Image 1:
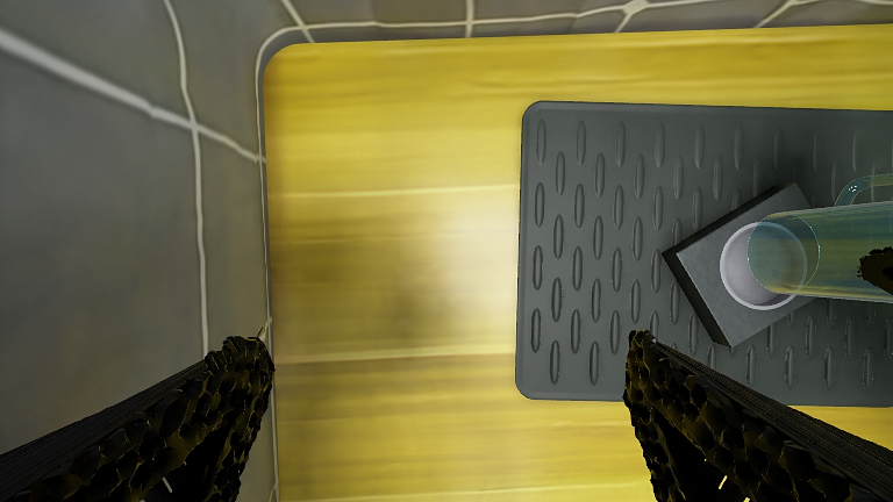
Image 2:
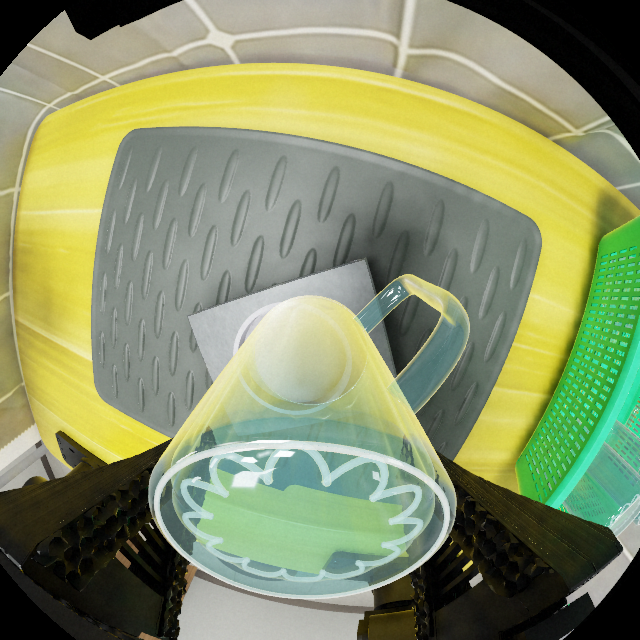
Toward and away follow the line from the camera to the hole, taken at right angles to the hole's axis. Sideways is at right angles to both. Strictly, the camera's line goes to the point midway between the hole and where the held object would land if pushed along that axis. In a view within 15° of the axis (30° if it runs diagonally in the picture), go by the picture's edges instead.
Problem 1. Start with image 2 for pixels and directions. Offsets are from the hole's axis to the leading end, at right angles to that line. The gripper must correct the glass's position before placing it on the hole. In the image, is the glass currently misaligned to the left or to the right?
To the right
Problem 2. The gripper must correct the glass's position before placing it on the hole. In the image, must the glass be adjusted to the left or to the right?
To the left
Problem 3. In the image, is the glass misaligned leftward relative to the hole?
No
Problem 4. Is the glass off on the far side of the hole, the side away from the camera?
No
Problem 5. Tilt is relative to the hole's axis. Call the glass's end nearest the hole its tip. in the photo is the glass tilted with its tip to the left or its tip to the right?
left
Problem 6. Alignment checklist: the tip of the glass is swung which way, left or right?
left
